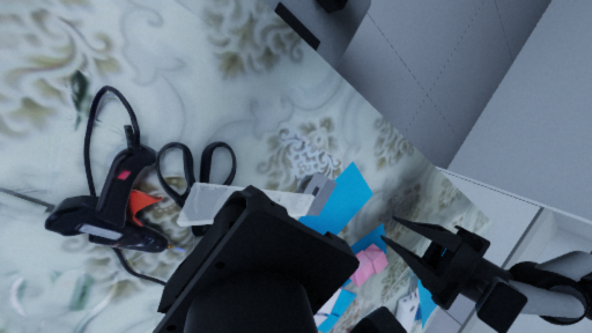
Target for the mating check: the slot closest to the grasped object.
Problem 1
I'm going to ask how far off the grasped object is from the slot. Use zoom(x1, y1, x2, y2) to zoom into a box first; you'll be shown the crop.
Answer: zoom(250, 130, 370, 250)
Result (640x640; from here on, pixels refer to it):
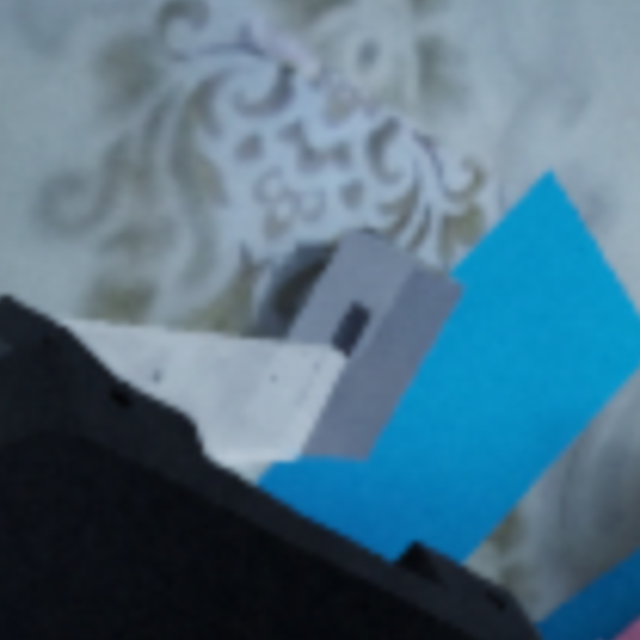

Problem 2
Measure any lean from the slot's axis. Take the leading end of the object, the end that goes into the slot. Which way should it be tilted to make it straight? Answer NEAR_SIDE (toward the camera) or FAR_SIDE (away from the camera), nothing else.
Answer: NEAR_SIDE

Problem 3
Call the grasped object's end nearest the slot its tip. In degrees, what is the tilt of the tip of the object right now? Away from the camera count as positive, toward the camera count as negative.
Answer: +3°

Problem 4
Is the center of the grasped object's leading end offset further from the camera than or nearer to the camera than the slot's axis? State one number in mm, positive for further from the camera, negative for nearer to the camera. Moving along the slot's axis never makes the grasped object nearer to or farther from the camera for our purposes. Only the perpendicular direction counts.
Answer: 2.2

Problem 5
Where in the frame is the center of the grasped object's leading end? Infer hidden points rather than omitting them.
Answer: [314, 403]

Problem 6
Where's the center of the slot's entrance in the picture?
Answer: [333, 359]

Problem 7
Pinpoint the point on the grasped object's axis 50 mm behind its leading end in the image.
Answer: [220, 403]

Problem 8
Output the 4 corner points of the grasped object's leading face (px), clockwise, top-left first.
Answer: [332, 346], [348, 356], [296, 460], [280, 450]

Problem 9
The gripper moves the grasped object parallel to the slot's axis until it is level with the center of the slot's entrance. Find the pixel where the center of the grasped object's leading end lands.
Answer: [318, 404]

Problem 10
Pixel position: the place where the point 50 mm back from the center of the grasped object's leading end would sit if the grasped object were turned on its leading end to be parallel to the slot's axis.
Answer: [211, 389]
